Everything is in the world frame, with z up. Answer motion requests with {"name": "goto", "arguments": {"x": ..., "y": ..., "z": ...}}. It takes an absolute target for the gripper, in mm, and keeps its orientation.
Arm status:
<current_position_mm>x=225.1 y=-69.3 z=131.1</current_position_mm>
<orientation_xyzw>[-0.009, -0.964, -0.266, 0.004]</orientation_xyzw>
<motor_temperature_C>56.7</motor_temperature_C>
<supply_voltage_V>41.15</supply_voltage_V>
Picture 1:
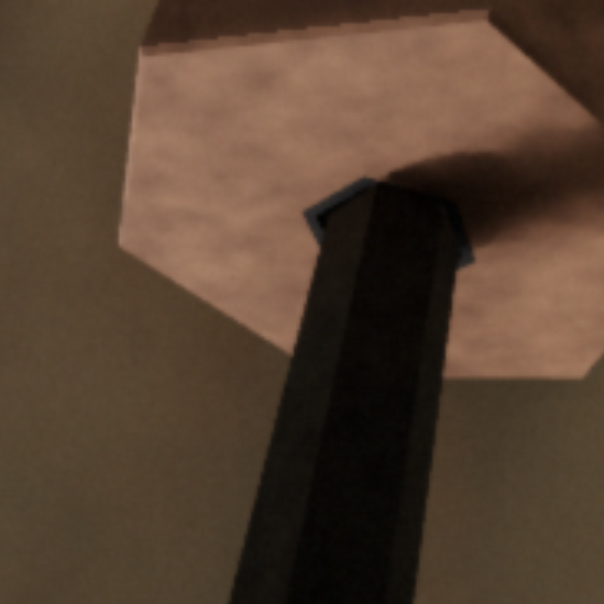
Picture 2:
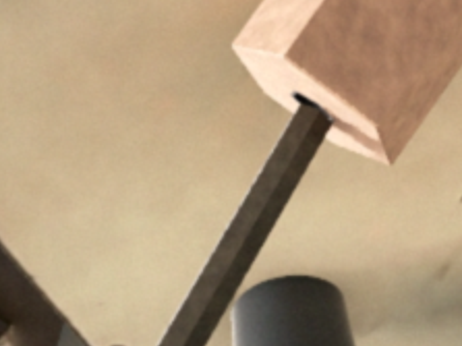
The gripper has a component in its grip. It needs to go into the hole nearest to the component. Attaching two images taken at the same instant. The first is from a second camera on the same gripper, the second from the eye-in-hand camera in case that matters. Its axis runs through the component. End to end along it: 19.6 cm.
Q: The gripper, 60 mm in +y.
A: {"name": "goto", "arguments": {"x": 225.1, "y": -9.3, "z": 131.1}}
